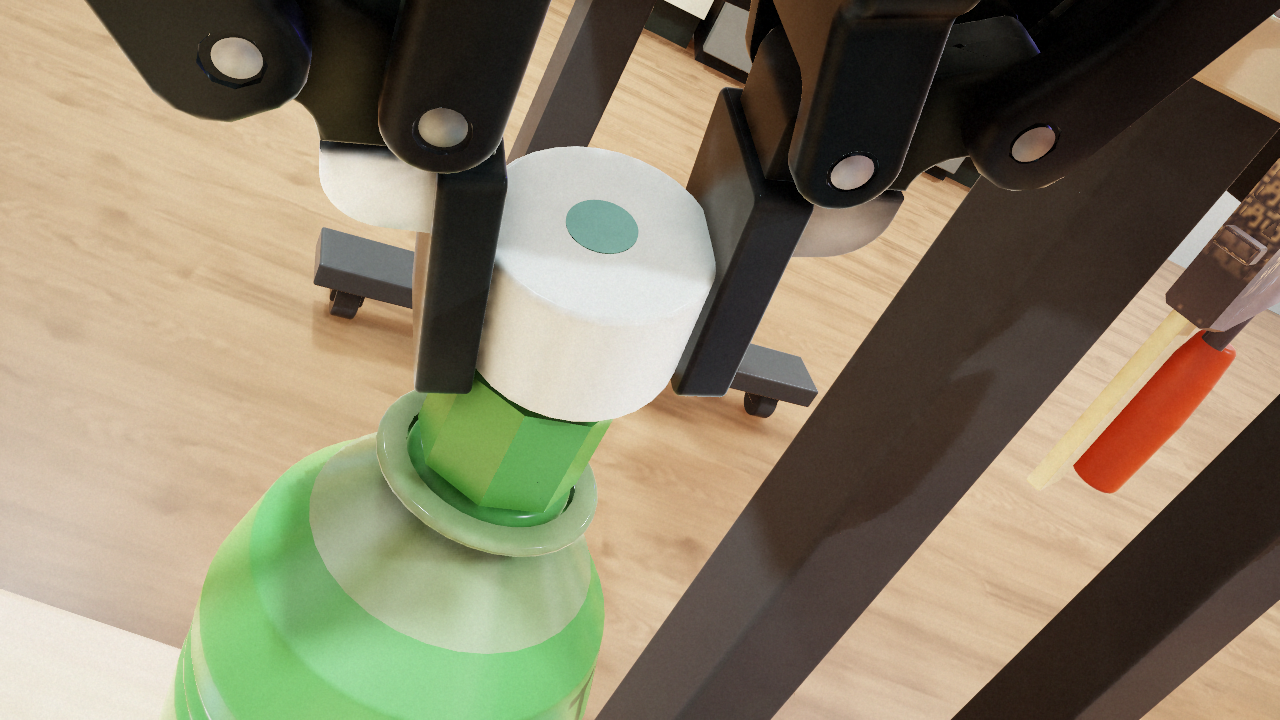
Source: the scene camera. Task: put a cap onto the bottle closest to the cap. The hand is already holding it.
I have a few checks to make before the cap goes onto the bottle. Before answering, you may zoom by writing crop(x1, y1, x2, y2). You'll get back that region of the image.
crop(440, 170, 770, 500)
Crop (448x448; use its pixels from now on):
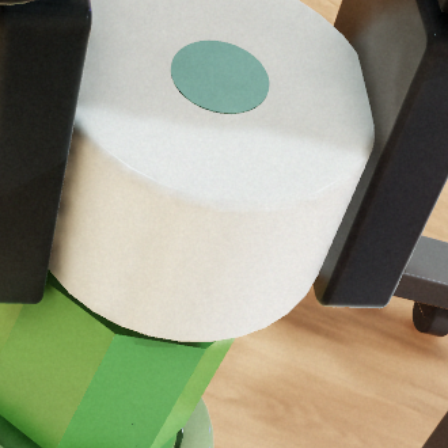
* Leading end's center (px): [177, 221]
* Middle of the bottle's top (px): [138, 263]
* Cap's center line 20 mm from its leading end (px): [218, 81]
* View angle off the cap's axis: 41 deg
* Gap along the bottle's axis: 5.0 mm
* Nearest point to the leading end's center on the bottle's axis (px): [157, 225]
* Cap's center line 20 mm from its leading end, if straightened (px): [262, 58]
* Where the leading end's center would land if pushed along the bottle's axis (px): [158, 259]

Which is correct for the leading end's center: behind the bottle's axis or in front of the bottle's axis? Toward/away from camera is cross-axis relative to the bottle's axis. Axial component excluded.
Behind

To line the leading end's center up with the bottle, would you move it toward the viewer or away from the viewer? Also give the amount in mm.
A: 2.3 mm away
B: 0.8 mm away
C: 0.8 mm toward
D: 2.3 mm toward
D

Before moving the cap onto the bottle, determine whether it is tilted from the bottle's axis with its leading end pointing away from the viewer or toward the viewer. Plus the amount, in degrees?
Away, 18 deg

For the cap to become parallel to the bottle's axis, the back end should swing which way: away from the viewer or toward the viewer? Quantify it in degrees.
Away, 18 deg

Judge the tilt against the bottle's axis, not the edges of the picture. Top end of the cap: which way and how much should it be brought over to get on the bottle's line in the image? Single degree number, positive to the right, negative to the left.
7°

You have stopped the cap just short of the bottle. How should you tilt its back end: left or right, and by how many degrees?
Right, 7°
